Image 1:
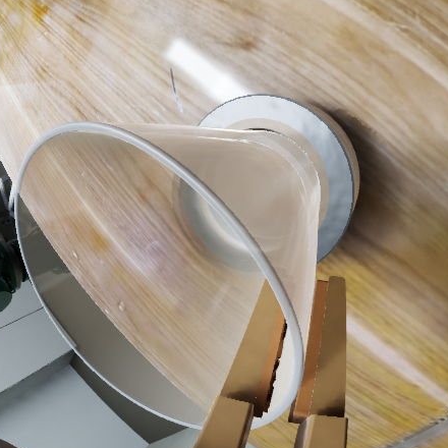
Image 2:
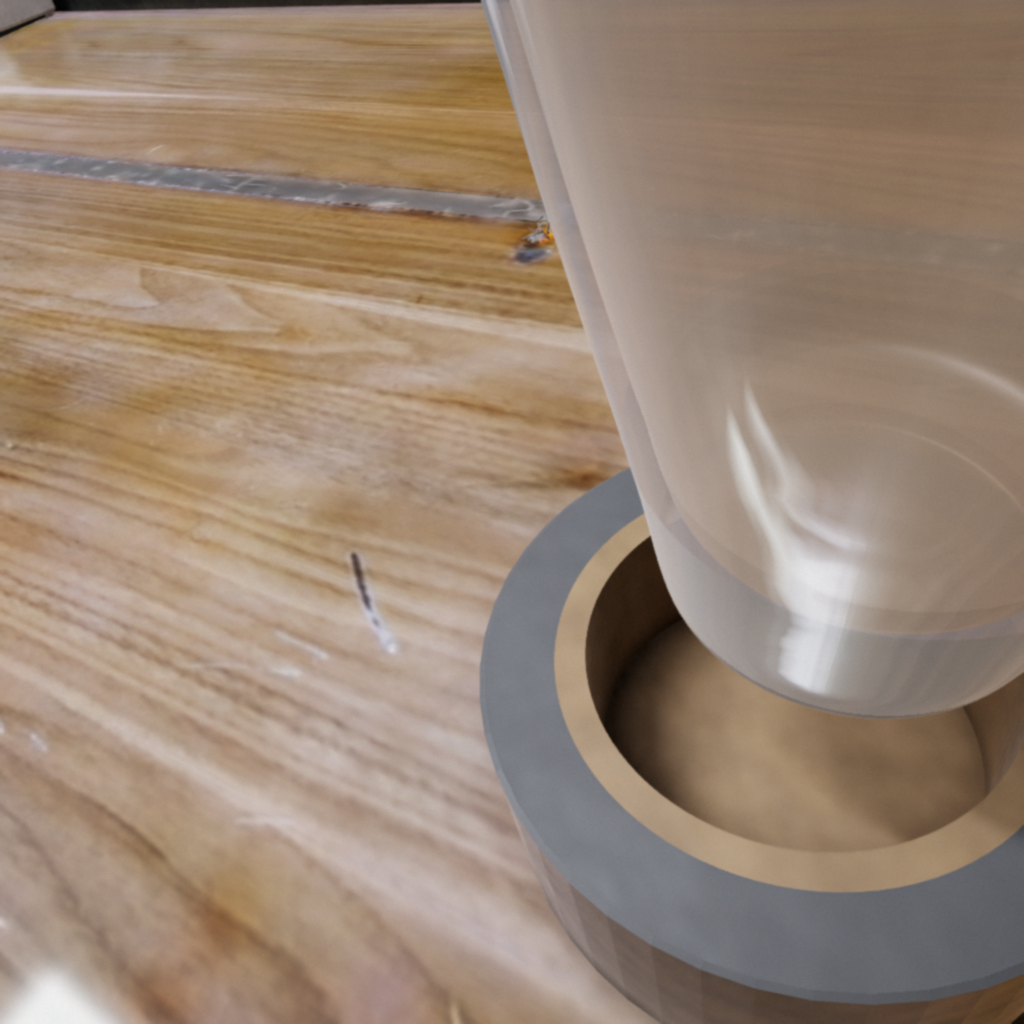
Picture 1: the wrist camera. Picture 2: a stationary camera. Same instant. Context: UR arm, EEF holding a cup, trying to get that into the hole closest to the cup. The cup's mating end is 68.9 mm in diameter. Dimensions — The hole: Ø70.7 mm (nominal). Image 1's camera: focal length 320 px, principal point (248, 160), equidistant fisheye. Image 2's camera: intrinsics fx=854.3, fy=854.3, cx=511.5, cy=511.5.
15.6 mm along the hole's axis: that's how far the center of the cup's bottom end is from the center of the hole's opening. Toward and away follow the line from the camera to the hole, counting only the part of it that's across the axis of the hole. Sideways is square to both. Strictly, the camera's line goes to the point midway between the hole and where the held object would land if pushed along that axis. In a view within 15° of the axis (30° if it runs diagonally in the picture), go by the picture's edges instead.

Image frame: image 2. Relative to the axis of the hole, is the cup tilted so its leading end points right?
no
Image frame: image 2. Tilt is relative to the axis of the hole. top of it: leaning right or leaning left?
right
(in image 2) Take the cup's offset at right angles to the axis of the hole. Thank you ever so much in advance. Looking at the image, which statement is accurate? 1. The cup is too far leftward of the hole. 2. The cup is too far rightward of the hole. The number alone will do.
2
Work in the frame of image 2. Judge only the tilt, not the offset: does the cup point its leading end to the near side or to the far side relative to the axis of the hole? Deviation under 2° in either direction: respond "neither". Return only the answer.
far side
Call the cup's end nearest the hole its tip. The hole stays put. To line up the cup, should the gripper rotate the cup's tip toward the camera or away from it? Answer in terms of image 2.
Rotate the tip 5° toward the camera.
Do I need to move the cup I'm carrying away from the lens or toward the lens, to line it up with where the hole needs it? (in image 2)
I need to move it toward the lens.
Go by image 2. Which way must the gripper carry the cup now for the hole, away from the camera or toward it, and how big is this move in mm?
Toward the camera, 9 mm.
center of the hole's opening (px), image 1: (257, 190)
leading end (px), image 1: (263, 188)
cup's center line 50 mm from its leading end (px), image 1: (218, 227)
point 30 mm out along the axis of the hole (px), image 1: (234, 202)
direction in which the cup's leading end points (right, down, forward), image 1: [0.38, -0.22, 0.90]
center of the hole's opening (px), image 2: (793, 644)
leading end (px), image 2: (846, 551)
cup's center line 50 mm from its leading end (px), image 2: (916, 299)
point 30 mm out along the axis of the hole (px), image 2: (806, 524)
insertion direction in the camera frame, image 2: [0.17, 0.69, 0.70]
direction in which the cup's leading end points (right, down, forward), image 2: [0.14, 0.62, 0.77]
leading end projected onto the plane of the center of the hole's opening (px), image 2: (837, 610)
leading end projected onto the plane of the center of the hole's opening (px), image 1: (273, 182)
